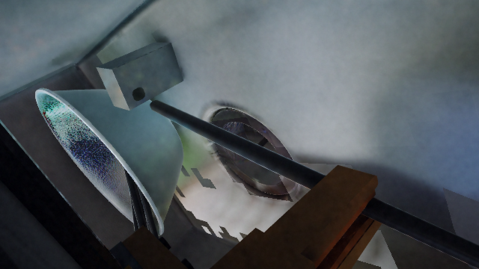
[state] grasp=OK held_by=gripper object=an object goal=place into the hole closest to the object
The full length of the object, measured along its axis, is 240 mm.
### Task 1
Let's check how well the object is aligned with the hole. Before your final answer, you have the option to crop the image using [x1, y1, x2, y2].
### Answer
[100, 40, 200, 140]
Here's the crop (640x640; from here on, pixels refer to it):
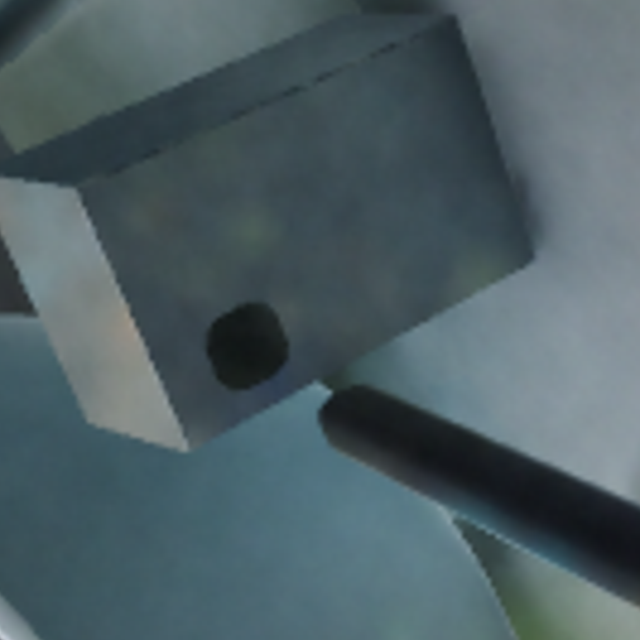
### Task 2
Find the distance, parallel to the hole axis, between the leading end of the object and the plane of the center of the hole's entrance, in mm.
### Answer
27.9 mm
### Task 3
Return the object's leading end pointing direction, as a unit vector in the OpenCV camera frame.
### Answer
[-0.56, -0.24, 0.79]
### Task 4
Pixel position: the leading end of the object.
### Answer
[350, 416]
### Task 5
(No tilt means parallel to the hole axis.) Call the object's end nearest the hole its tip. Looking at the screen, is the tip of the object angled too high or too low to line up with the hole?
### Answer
Too high
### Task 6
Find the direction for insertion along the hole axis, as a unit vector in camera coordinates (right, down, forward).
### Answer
[-0.73, -0.20, 0.65]
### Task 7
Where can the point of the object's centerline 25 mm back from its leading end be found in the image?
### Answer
[430, 454]
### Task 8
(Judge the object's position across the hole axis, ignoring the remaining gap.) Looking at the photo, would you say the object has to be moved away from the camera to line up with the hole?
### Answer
Yes
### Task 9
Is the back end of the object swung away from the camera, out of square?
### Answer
No
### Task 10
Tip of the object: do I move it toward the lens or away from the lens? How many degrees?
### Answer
Toward the lens, 12°
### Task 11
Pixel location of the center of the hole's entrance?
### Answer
[247, 346]
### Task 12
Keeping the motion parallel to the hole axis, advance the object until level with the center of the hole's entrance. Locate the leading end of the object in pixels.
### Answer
[228, 385]
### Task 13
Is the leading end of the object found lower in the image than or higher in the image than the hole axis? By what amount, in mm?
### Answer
lower, 5.5 mm
